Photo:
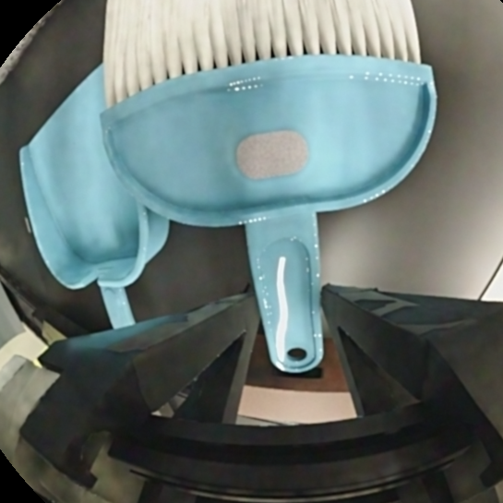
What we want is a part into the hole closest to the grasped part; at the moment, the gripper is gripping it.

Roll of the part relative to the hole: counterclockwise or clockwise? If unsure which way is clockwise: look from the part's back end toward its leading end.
counterclockwise

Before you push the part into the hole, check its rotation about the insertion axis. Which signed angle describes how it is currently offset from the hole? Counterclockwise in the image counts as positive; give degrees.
+8.6°

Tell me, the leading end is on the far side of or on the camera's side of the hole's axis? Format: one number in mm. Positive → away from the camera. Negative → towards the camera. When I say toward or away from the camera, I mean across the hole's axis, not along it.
-2

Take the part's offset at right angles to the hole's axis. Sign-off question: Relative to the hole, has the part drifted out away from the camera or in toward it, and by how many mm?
In toward the camera, 2 mm

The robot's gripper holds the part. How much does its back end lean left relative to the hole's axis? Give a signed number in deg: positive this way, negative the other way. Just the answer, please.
1.3

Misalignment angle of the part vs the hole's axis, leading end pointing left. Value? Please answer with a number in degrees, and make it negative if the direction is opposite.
-1.3

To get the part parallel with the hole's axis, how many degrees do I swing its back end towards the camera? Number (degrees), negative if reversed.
4.1

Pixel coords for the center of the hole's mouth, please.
[297, 372]

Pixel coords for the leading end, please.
[297, 368]

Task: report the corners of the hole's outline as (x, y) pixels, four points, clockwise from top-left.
[275, 364], [322, 367], [321, 379], [273, 375]

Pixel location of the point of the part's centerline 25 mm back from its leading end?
[294, 337]

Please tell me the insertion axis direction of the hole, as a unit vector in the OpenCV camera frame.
[0.08, 0.87, 0.49]

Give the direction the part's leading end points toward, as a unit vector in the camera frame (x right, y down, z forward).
[0.10, 0.90, 0.43]

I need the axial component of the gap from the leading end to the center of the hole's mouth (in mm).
7

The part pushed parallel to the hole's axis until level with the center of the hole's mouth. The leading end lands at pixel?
[298, 374]

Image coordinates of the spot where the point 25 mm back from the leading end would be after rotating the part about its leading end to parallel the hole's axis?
[296, 339]
